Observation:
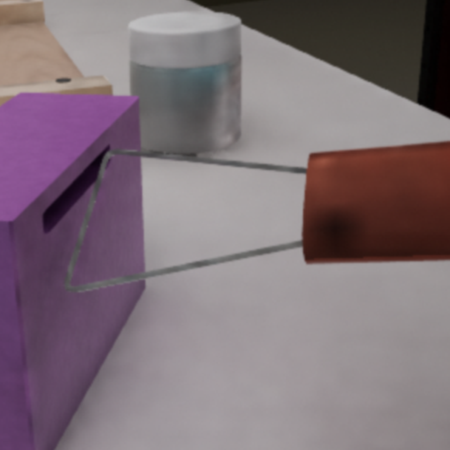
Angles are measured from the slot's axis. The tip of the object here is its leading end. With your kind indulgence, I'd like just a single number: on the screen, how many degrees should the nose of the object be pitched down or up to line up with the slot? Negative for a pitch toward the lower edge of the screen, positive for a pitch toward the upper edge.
+7.4°
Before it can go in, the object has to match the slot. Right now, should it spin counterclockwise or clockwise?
clockwise
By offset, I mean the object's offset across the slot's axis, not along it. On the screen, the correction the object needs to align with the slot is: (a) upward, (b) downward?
(a) upward
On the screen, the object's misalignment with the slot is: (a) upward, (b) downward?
(b) downward
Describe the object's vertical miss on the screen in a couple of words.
Too far down
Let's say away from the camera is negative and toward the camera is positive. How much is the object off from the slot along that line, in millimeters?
+2.3 mm
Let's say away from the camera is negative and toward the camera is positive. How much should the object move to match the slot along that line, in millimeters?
-2.3 mm
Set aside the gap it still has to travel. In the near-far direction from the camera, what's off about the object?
It's too near the camera.
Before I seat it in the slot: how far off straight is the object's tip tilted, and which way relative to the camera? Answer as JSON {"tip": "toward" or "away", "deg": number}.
{"tip": "away", "deg": 5.6}
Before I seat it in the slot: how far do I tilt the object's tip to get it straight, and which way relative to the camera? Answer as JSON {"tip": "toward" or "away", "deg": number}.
{"tip": "toward", "deg": 5.6}
